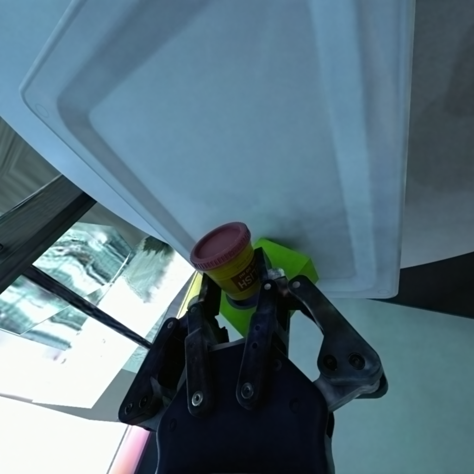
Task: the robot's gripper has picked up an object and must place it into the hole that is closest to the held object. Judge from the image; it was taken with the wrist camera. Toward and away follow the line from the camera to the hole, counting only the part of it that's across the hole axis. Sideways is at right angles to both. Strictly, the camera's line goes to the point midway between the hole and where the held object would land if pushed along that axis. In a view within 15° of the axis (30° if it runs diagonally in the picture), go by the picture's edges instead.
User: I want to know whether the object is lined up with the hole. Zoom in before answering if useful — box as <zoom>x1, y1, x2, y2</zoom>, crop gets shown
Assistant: <zoom>190, 220, 310, 340</zoom>
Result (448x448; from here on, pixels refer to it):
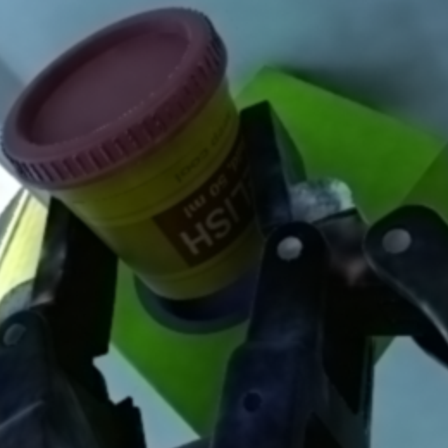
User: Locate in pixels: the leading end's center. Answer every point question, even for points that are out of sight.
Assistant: (207, 237)
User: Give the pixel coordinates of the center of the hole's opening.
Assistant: (214, 244)
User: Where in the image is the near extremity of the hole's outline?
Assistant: (258, 296)
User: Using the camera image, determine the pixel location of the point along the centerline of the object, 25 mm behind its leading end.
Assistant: (158, 163)
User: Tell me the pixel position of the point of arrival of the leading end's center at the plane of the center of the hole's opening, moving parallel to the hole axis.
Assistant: (236, 271)
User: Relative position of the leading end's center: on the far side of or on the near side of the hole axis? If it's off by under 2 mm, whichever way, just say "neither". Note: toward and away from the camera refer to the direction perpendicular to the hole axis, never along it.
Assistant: Near side
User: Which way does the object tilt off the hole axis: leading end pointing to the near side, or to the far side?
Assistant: Near side
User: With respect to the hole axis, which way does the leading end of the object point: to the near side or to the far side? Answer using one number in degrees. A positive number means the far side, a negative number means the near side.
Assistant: -11
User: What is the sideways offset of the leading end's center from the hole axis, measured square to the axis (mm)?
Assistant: 11
